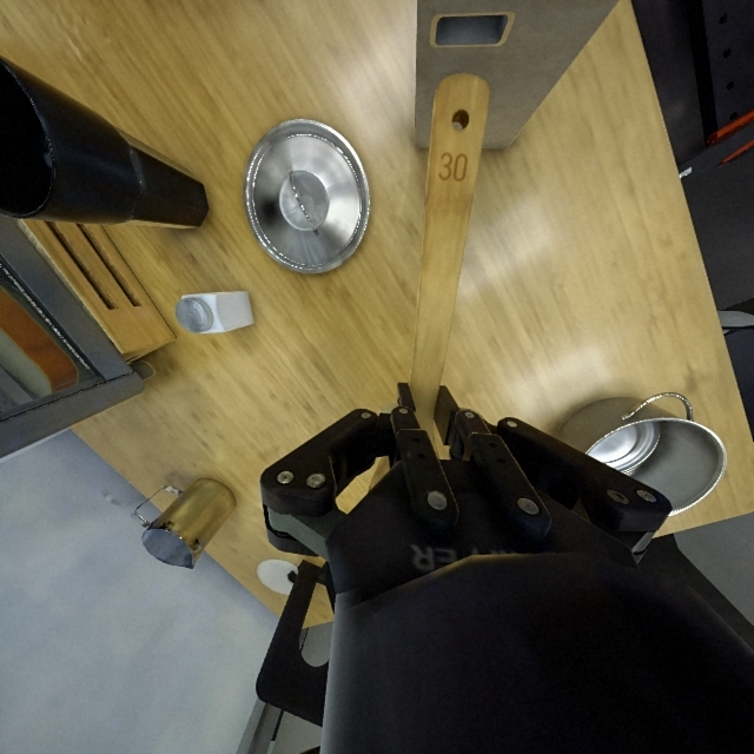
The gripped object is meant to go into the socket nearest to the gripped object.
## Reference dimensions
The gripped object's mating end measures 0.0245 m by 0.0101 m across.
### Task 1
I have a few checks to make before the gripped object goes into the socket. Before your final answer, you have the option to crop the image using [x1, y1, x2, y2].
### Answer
[280, 0, 630, 350]
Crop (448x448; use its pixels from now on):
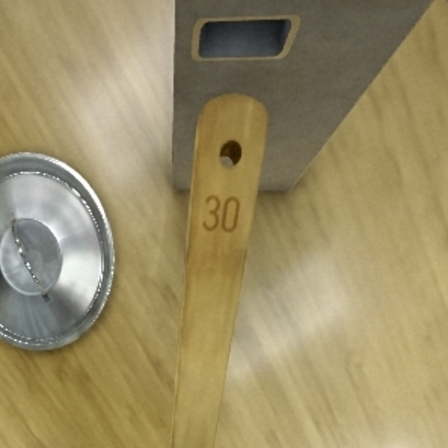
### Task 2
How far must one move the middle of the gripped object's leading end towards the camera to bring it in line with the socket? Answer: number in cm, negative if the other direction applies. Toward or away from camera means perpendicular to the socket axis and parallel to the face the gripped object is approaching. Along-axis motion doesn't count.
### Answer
-0.17
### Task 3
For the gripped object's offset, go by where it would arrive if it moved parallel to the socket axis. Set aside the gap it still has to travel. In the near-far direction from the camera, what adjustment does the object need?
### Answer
Move it farther from the camera.
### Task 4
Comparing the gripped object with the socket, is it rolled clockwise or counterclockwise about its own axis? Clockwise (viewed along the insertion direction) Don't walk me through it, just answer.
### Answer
Clockwise
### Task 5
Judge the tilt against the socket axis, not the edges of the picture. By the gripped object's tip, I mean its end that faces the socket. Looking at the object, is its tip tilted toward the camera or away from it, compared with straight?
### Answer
away
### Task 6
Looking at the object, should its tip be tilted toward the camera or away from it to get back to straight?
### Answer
toward
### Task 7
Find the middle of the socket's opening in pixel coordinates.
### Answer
(242, 39)
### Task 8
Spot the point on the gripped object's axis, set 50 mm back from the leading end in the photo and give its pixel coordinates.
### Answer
(213, 264)
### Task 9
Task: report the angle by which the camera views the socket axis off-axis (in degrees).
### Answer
59 deg
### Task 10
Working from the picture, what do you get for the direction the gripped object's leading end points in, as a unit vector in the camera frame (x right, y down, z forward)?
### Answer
[0.07, -0.94, -0.33]
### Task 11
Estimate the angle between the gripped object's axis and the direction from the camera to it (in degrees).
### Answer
61 deg
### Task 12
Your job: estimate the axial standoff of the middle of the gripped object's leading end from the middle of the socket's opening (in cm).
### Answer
1.62 cm
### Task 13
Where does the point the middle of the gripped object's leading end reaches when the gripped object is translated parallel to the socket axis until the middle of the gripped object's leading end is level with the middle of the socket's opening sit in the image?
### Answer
(243, 35)
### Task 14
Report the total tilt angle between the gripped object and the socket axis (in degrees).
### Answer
2 deg
